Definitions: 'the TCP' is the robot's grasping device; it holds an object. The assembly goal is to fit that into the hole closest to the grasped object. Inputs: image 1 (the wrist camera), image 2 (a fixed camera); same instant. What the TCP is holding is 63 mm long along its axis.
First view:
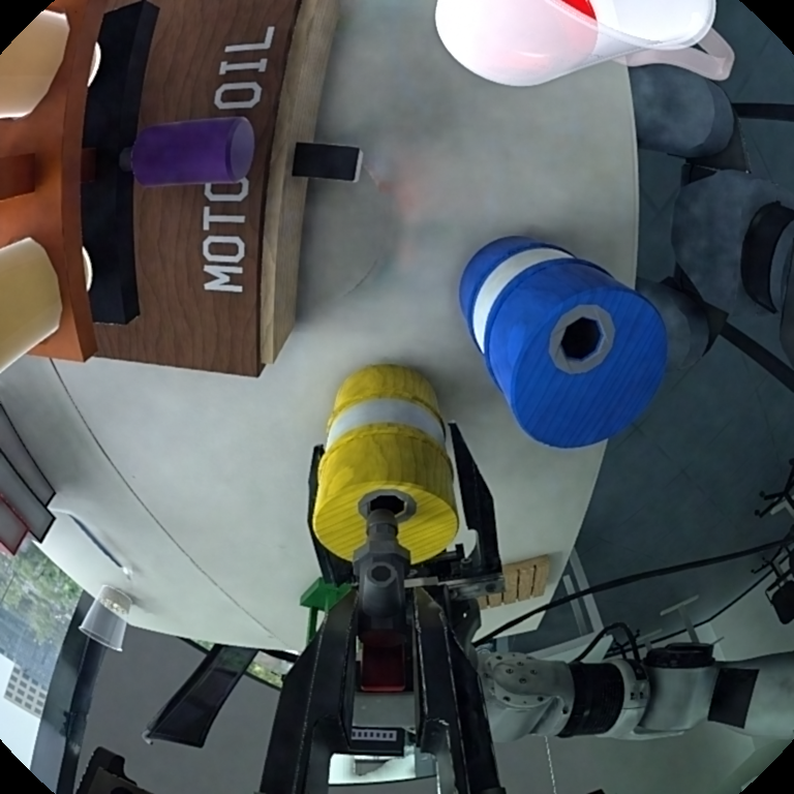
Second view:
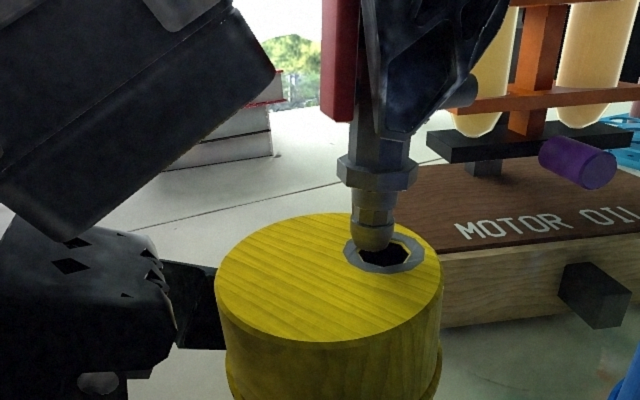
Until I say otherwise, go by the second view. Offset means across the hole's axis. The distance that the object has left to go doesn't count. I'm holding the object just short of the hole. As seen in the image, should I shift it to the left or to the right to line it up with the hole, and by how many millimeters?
To the right, 4 mm
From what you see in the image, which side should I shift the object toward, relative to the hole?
The right
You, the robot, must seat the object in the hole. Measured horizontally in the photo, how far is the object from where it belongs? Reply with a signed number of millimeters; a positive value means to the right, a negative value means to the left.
-4 mm
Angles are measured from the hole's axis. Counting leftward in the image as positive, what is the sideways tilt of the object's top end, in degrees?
-4°
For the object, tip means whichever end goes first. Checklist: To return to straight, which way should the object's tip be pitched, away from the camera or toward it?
The tip should be pitched 2° away from the camera.
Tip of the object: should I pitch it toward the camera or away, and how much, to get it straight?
Away, 2°
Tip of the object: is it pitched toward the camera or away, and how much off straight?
Toward, 2°
